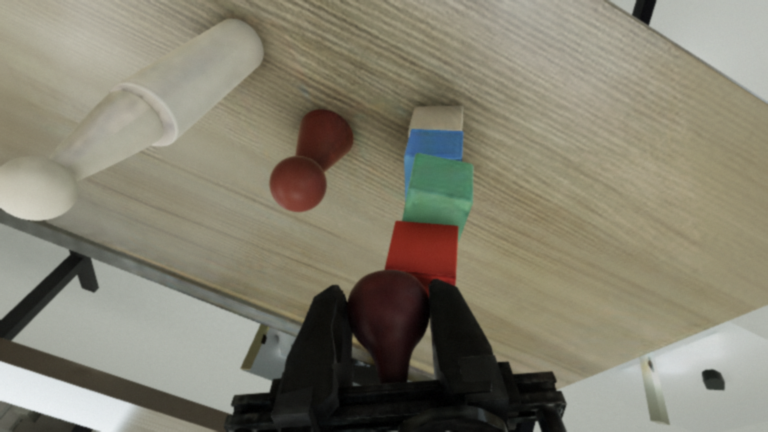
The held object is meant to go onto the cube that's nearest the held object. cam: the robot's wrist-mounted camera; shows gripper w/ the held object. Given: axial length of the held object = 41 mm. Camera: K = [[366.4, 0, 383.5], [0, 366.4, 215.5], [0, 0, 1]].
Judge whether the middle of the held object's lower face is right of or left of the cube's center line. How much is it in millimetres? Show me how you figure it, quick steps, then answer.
Leading end at (387, 290), cube at (420, 293)
Gap along the axis ≈ 6.1 mm
Pushed straight on, it lands at (389, 278)
Its miss has a component of 32.7 px left
Scale that way ≈ 2.33 px/mm
Offset = 32.7 / 2.33 = 14.0 mm
Answer: 14.0 mm left
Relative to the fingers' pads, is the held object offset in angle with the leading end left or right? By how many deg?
1 degree left
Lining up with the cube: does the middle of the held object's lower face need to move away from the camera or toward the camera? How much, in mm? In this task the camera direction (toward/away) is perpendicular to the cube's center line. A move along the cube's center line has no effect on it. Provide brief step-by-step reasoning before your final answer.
Leading end at (387, 290), cube at (420, 293)
Gap along the axis ≈ 6.1 mm
Pushed straight on, it lands at (389, 278)
Its miss has a component of 9.5 px toward the camera
Scale that way ≈ 1.38 px/mm
Offset = 9.5 / 1.38 = 6.9 mm
Answer: 6.9 mm away
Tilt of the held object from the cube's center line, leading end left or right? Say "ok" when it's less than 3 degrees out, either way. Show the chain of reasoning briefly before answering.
Leading end at (387, 290)
30 mm back along its center line: (392, 361)
If it were straight, that would be at (372, 359)
The difference has a component of 19.5 px right
At about 2.82 px/mm, that's 19.5 / 2.82 = 6.9 mm
Its rear end leans asin(6.9 / 30) = 13° that way, so its leading end points left
Answer: Left
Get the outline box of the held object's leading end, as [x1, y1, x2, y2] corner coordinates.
[351, 268, 422, 309]
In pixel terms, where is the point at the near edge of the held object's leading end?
(389, 268)
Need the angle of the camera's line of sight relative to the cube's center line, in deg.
55
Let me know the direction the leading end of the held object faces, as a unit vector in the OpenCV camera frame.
[-0.05, -0.69, 0.72]
